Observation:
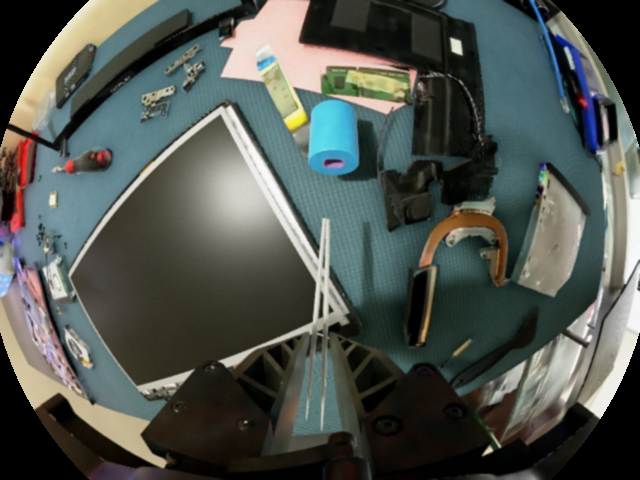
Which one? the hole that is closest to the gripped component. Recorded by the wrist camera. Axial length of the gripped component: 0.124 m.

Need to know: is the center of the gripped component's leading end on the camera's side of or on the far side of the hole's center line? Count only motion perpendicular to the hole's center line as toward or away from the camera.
Camera's side
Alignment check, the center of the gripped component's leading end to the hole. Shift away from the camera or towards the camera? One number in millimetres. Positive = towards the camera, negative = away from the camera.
-3
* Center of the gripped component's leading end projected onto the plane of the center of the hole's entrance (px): (327, 160)
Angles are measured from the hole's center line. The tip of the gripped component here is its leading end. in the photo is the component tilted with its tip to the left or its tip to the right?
right
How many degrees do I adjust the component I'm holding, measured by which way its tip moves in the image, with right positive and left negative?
-2°
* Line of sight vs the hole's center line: 59°
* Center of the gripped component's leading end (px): (326, 218)
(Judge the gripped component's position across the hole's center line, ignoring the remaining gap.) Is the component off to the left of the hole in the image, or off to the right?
It's off to the left.
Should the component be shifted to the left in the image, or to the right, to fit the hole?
It should be shifted to the right.
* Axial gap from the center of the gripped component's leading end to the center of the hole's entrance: 34 mm
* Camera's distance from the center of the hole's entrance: 13.1 cm
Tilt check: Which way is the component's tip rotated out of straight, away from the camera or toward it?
The tip is rotated 7° toward the camera.
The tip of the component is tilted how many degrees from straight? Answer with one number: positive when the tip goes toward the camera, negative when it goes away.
+7°
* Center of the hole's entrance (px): (333, 163)
